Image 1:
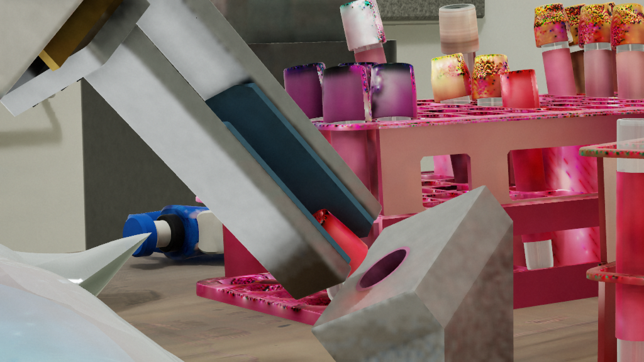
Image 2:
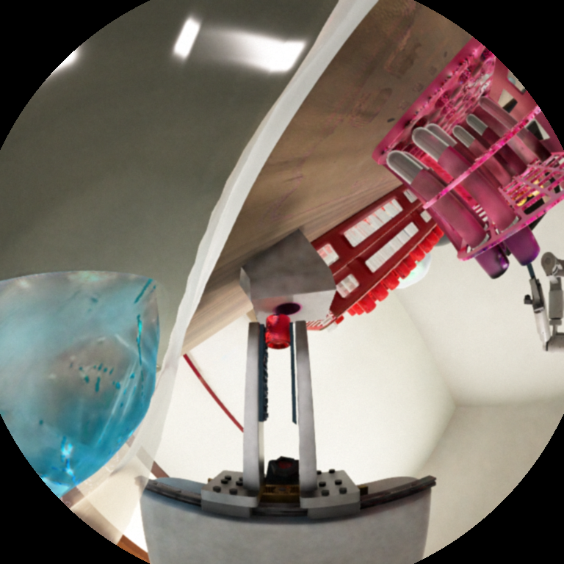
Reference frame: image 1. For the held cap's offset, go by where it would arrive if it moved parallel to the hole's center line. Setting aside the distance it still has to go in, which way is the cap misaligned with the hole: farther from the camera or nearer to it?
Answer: Nearer

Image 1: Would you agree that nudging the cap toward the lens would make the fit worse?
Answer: Yes

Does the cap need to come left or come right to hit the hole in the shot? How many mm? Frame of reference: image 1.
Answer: Right, 7 mm

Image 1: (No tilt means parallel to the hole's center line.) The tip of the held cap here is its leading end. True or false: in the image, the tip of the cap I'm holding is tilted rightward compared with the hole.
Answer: True

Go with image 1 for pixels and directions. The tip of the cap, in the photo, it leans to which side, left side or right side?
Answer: right

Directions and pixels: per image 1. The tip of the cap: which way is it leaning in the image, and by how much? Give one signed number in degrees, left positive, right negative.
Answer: -8°
